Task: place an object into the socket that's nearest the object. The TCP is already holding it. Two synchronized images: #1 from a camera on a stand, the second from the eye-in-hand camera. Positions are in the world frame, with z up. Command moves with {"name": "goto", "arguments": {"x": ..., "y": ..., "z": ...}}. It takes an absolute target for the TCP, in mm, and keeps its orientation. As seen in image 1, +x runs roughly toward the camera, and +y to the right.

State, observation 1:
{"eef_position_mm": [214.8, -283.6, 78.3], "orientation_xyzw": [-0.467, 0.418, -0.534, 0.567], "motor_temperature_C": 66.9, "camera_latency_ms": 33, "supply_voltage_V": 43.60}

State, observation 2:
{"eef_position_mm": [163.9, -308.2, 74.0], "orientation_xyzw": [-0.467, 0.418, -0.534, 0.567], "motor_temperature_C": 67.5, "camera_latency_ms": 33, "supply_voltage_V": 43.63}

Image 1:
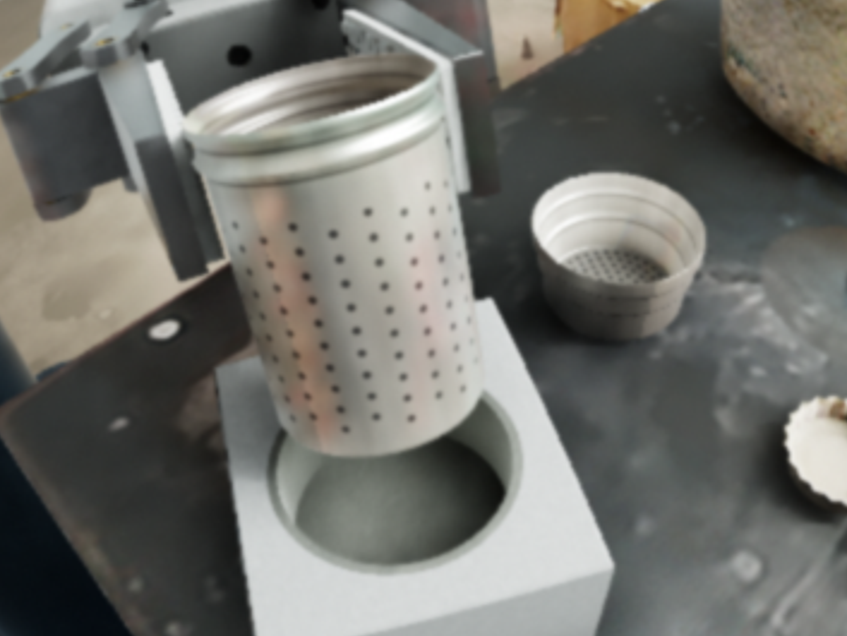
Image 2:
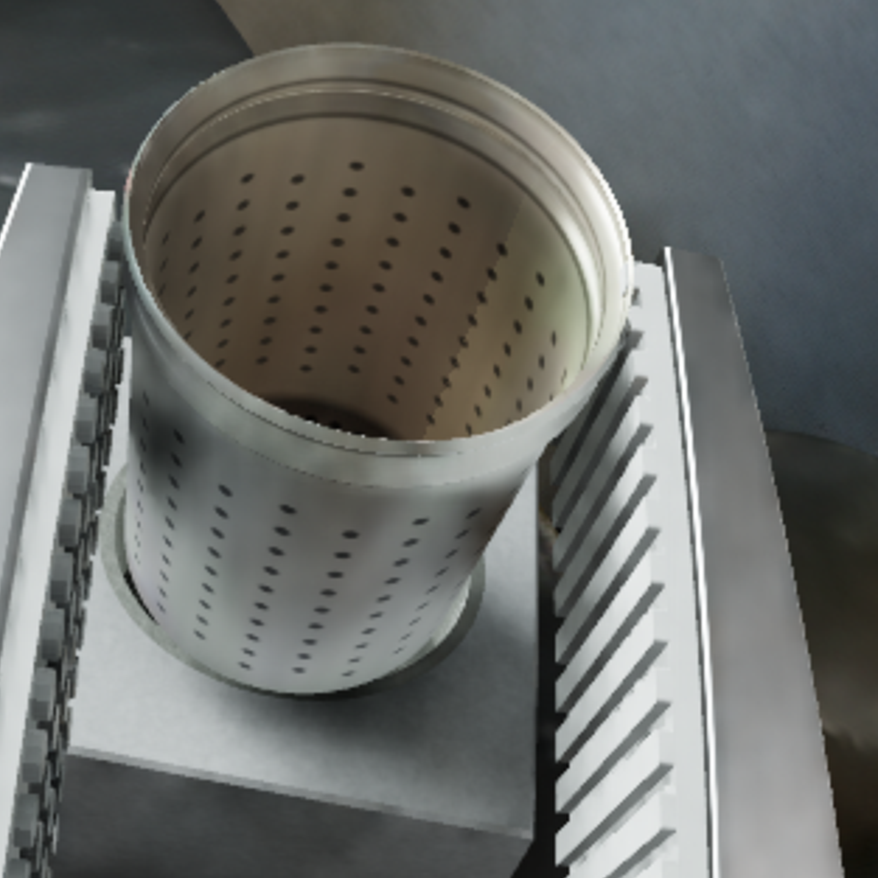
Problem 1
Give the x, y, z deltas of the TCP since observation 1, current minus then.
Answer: [-50.9, -24.6, -4.3]
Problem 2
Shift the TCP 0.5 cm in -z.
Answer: {"name": "goto", "arguments": {"x": 163.9, "y": -308.2, "z": 69.0}}
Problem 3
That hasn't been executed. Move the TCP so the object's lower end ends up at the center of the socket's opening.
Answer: {"name": "goto", "arguments": {"x": 171.5, "y": -308.8, "z": 65.7}}
